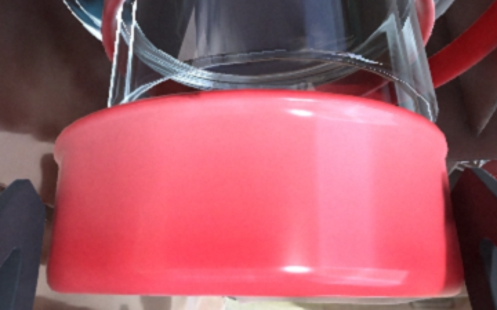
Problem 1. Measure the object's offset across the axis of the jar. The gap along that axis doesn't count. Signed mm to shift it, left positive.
-7 mm
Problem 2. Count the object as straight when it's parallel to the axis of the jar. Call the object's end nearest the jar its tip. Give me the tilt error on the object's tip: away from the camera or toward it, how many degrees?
Toward the camera, 4°
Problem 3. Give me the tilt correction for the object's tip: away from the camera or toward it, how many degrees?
Away from the camera, 4°
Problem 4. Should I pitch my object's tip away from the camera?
Yes.
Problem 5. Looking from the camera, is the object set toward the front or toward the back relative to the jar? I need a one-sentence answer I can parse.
It is set toward the front.
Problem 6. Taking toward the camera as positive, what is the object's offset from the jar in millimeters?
2 mm
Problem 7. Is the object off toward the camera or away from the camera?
toward the camera
